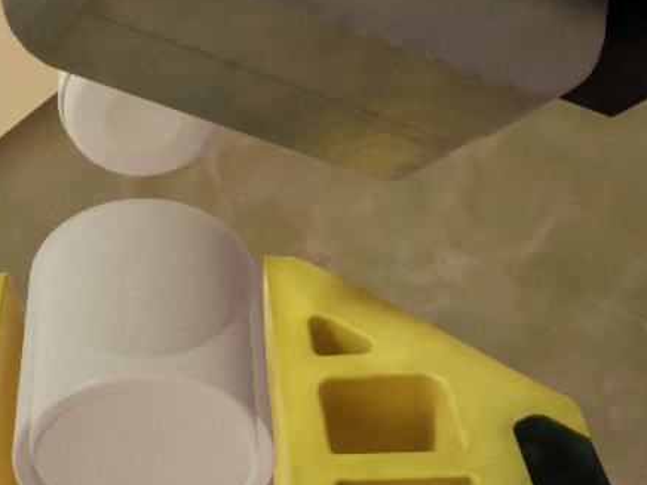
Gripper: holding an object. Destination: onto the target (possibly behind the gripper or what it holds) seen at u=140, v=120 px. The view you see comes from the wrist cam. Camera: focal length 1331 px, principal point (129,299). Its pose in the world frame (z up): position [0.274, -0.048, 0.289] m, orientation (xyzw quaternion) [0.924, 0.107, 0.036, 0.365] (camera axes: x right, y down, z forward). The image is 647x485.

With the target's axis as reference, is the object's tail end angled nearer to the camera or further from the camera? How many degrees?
further, 1°
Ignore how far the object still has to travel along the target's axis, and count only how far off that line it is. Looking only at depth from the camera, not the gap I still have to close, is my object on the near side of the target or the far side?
It's on the near side.
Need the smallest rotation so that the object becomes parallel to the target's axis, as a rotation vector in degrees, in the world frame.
[-1, -1, 0]
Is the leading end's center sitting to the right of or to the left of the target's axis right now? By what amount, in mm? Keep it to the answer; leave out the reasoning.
right, 0.4 mm
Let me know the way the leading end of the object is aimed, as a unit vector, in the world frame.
[-0.01, 0.01, -1.00]
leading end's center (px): (143,284)
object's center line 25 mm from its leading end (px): (143,457)
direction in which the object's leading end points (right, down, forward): [0.01, -0.69, 0.72]
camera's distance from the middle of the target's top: 17.6 cm
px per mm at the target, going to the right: 7.6
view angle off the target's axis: 35°
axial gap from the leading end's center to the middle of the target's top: 33.7 mm
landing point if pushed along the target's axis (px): (144,110)
